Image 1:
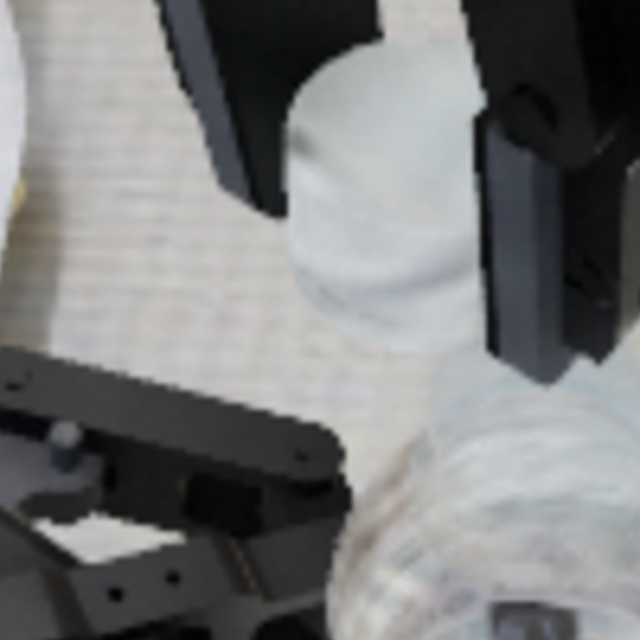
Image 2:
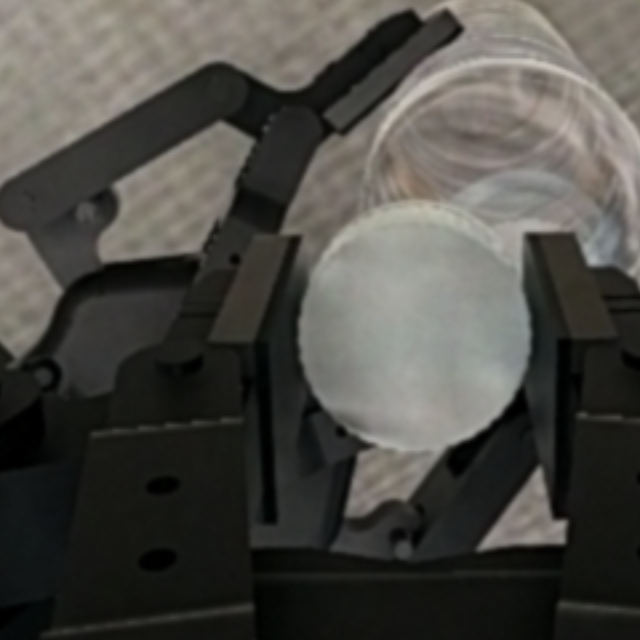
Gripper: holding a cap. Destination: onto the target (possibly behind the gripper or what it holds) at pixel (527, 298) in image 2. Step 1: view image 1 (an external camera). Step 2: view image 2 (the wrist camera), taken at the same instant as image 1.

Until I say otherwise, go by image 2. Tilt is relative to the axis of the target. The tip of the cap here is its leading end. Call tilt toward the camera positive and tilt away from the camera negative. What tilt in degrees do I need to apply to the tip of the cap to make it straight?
+8°
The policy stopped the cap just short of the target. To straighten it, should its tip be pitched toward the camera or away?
Its tip should be pitched toward the camera.
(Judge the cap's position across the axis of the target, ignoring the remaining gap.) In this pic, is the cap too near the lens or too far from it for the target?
Too near
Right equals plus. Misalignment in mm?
-16.2 mm
